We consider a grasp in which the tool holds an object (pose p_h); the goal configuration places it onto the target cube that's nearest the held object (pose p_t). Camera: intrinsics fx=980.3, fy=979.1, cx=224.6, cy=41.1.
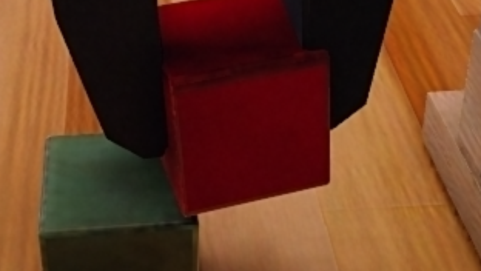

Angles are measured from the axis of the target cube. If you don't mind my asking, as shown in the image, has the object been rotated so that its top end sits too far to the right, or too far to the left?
Its top end sits 4° too far to the left.

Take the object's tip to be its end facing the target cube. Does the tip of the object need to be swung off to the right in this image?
No.

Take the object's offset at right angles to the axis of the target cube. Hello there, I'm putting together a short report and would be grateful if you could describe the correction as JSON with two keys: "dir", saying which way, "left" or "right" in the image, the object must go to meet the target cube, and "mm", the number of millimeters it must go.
{"dir": "left", "mm": 23.1}

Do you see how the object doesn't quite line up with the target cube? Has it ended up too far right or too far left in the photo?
It's ended up too far right.

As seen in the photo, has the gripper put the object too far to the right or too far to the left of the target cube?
It has put it too far to the right.

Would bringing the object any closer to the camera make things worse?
No

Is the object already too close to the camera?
No

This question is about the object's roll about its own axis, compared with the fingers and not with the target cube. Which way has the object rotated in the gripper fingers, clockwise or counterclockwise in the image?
Counterclockwise

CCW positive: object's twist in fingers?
+8°

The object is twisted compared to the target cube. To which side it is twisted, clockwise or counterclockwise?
Counterclockwise

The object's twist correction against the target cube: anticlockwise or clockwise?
The twist correction is clockwise.
